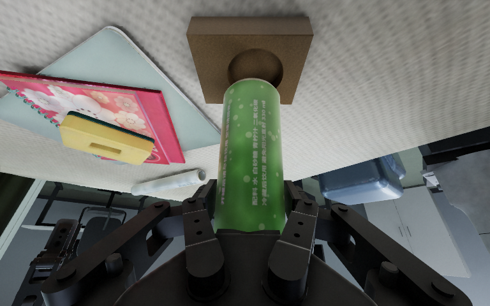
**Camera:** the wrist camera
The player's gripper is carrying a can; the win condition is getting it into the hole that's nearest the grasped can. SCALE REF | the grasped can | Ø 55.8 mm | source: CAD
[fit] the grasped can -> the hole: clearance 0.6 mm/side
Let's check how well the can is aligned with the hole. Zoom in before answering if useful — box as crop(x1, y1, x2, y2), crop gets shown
crop(80, 0, 380, 300)
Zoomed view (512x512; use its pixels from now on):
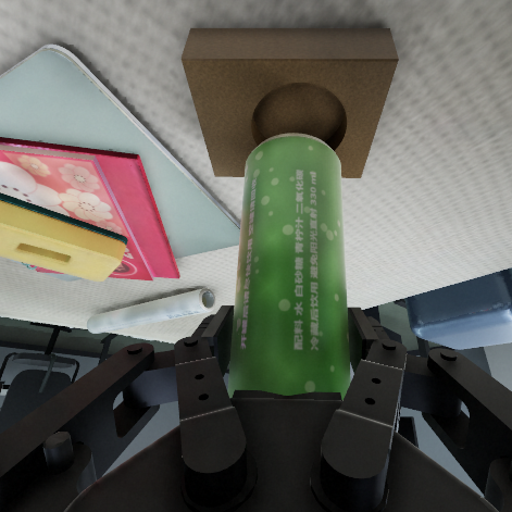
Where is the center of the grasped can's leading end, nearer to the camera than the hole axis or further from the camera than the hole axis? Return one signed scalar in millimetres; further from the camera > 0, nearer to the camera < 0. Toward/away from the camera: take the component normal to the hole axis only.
7.7
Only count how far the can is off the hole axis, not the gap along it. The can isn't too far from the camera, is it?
Yes, it is.
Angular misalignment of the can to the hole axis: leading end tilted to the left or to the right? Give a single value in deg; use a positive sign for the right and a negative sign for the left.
0.7
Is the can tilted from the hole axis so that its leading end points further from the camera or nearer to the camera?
nearer
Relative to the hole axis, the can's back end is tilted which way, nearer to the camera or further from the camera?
further
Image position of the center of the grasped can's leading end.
(293, 161)
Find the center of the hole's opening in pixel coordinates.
(298, 129)
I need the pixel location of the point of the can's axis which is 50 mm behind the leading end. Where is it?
(291, 238)
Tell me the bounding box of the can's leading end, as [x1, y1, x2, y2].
[251, 131, 334, 184]
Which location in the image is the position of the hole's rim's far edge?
(298, 165)
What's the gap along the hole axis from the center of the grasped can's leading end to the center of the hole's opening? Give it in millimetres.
18.4 mm
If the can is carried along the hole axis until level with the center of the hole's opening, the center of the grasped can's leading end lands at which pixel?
(293, 140)
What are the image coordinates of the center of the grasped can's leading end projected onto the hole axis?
(298, 151)
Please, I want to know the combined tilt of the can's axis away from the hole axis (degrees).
9.0°
